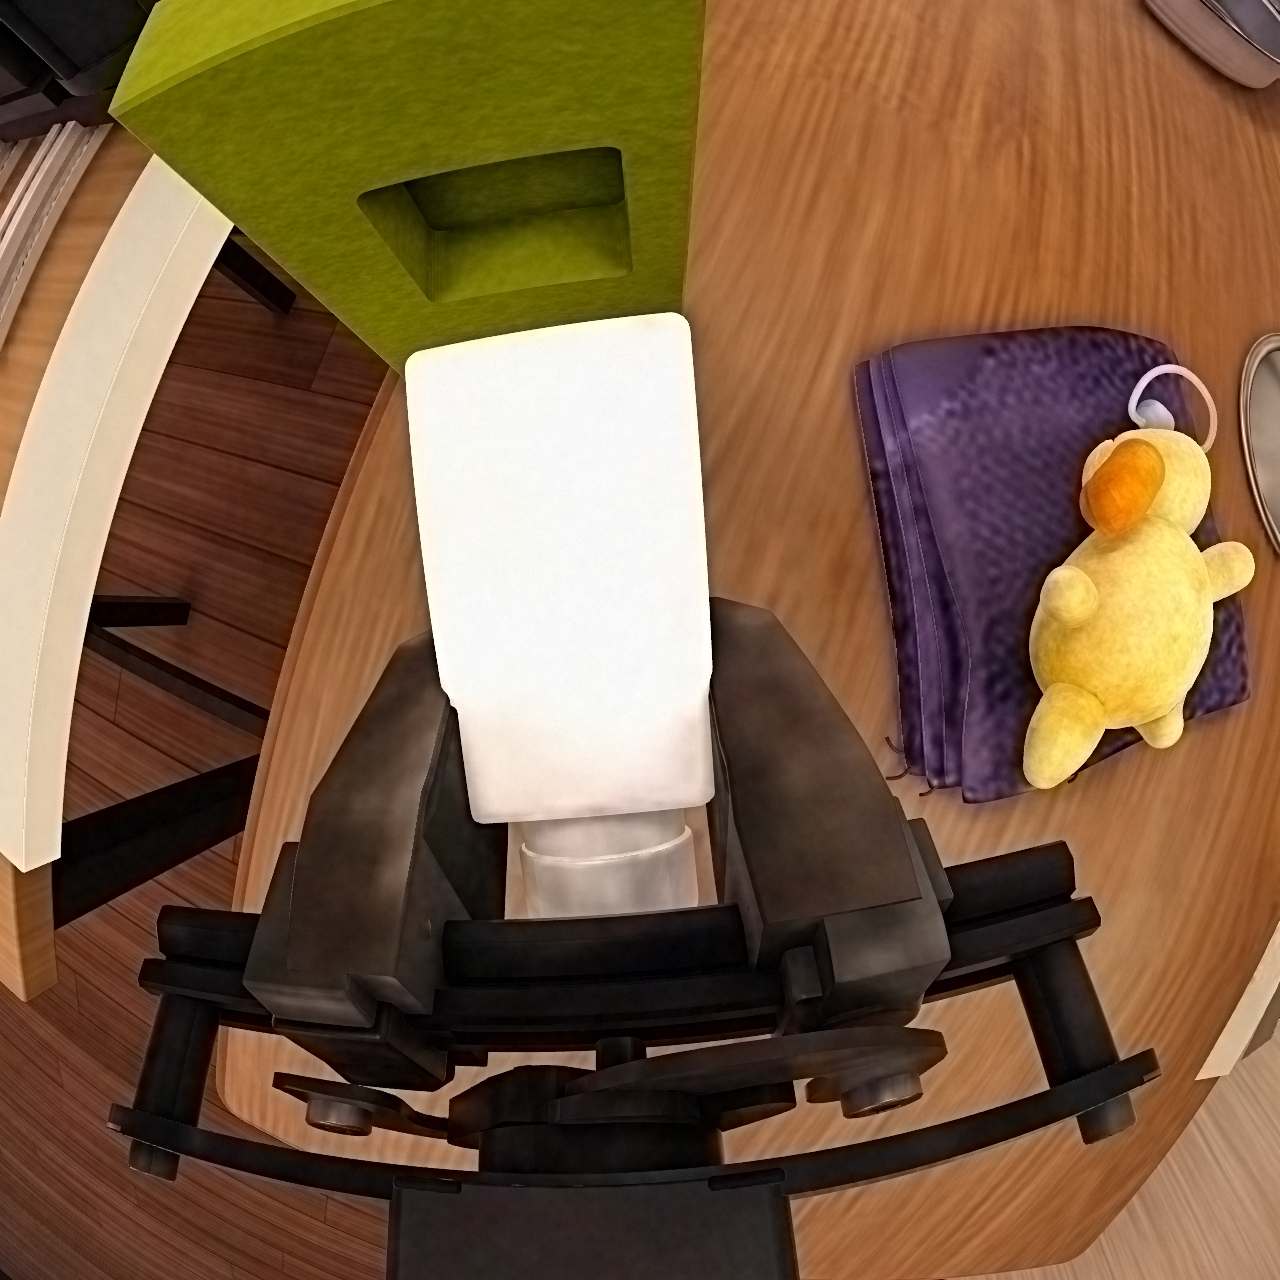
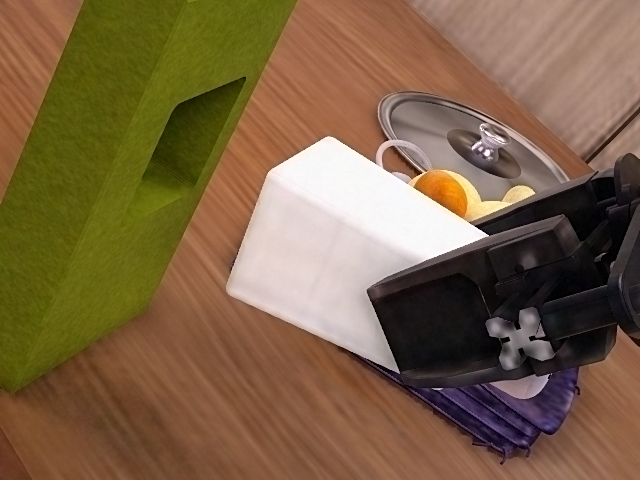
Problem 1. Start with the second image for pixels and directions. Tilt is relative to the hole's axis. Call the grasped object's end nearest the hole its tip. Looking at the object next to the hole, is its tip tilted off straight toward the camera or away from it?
Its tip is tilted off away from the camera.
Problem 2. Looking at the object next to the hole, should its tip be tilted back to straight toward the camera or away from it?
Its tip should be tilted back toward the camera.
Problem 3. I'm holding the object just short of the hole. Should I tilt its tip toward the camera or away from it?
Toward the camera.
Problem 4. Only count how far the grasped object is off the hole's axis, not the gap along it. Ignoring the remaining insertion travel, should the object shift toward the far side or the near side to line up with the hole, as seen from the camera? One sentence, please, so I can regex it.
It should shift toward the near side.
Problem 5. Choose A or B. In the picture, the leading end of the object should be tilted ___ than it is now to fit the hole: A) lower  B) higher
B
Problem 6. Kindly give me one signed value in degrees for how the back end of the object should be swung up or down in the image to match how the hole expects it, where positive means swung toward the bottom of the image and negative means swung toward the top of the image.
+6°
